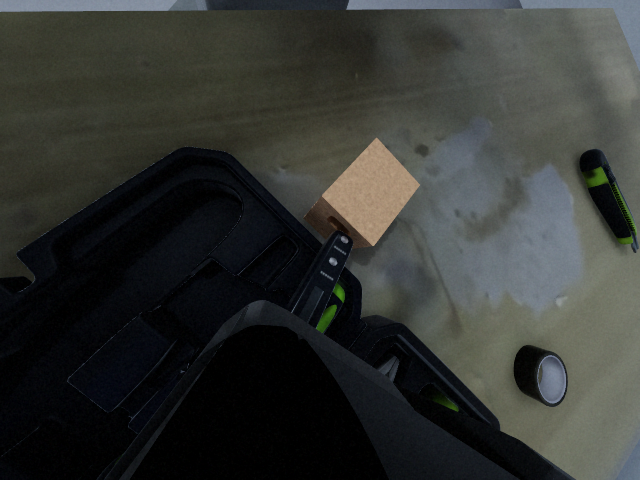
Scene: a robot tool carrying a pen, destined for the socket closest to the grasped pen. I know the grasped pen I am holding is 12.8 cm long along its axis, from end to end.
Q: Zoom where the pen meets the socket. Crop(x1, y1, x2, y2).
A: crop(250, 180, 390, 320)
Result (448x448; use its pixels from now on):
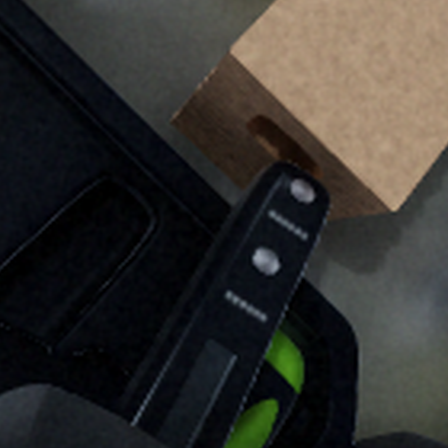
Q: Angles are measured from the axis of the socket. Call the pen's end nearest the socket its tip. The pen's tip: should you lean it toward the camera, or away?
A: toward
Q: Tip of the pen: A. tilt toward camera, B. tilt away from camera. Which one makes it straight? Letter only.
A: A
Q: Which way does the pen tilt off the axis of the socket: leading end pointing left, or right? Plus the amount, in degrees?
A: Left, 11°
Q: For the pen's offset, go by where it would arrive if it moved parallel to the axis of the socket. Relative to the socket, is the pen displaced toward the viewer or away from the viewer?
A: Toward the viewer
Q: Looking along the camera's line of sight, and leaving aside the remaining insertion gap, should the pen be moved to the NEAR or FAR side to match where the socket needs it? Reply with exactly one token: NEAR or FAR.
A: FAR
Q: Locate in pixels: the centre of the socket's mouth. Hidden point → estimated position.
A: (284, 149)
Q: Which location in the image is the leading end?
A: (300, 174)
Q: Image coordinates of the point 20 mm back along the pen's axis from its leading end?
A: (253, 265)
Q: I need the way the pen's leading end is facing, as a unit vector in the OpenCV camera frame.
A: [0.47, -0.81, 0.35]
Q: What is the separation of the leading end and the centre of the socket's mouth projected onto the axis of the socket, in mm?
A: 3.1 mm
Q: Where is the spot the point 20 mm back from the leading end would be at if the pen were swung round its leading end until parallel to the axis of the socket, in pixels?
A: (234, 254)
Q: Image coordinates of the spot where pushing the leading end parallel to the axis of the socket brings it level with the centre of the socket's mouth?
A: (310, 162)
